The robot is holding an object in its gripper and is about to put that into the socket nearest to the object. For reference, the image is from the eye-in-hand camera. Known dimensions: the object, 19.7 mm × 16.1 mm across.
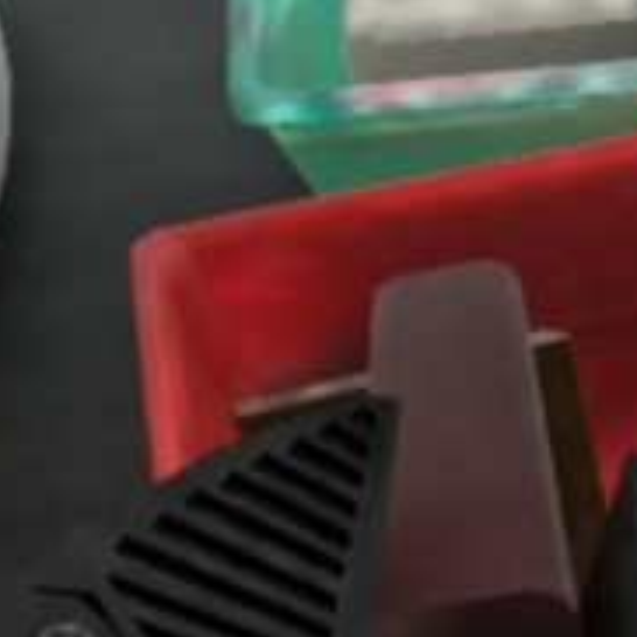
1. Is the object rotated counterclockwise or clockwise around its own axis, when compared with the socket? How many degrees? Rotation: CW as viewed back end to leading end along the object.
1° clockwise

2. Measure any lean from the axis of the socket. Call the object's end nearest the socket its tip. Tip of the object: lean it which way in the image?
Left

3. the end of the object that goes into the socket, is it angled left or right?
right

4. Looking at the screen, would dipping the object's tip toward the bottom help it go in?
Yes

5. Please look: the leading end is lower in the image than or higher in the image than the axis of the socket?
higher

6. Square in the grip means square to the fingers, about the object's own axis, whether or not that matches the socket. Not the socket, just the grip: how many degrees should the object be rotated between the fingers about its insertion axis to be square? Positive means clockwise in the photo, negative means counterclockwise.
24°

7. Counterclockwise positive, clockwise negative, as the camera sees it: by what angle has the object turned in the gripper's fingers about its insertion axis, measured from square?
24°

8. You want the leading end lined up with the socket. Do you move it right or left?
right

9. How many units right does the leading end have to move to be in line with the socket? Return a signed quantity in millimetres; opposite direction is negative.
4

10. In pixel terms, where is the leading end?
x=452, y=325

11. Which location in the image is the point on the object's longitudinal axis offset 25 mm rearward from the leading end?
x=455, y=382

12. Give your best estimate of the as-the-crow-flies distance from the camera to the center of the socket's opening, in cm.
29.8 cm

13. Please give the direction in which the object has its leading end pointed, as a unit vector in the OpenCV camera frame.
[0.03, -0.34, 0.94]

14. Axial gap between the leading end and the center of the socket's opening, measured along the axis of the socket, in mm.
Unclear from nearly end-on: probably 0 to 31 mm. A look from the side would settle it.

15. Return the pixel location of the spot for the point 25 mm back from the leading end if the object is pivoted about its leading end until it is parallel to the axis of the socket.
x=483, y=332

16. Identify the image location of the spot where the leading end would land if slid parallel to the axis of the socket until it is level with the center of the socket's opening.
x=446, y=324
